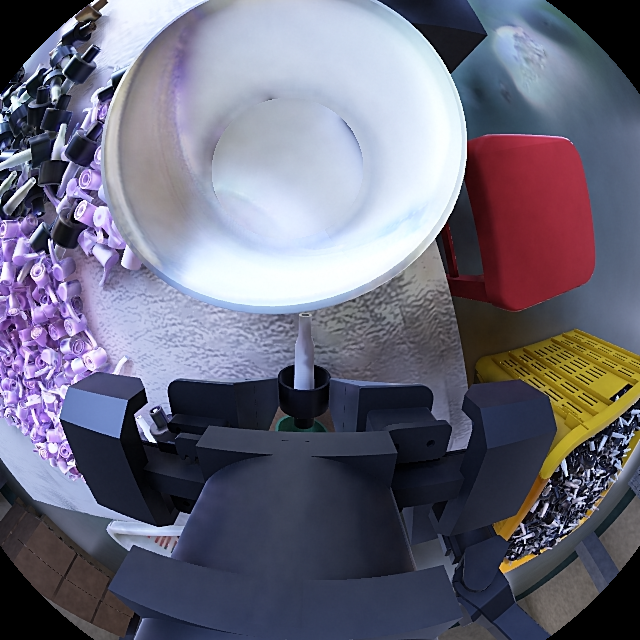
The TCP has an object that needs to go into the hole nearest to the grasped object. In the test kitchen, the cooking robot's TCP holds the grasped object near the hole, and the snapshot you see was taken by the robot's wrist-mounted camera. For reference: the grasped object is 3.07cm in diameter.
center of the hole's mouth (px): (302, 431)
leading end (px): (303, 422)
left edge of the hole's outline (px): (278, 424)
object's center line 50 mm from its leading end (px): (304, 353)
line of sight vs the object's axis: 48.8 deg
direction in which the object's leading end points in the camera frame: [-0.04, 0.94, 0.33]
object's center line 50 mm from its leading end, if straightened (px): (323, 354)
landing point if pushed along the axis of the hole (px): (301, 429)
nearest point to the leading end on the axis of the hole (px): (305, 424)
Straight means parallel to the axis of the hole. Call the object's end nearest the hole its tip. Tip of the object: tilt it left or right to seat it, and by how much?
Left by 11.6°
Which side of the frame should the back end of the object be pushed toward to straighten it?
Right
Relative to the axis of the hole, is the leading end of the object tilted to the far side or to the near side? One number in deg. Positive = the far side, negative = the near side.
3.3
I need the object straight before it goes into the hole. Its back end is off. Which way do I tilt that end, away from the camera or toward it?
Away from the camera.
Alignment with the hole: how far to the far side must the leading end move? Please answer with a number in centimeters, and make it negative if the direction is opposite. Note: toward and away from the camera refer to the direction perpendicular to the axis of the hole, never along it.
-0.18
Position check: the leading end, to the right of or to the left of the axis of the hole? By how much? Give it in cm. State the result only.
left, 0.11 cm
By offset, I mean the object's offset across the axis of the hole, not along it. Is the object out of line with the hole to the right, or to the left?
left
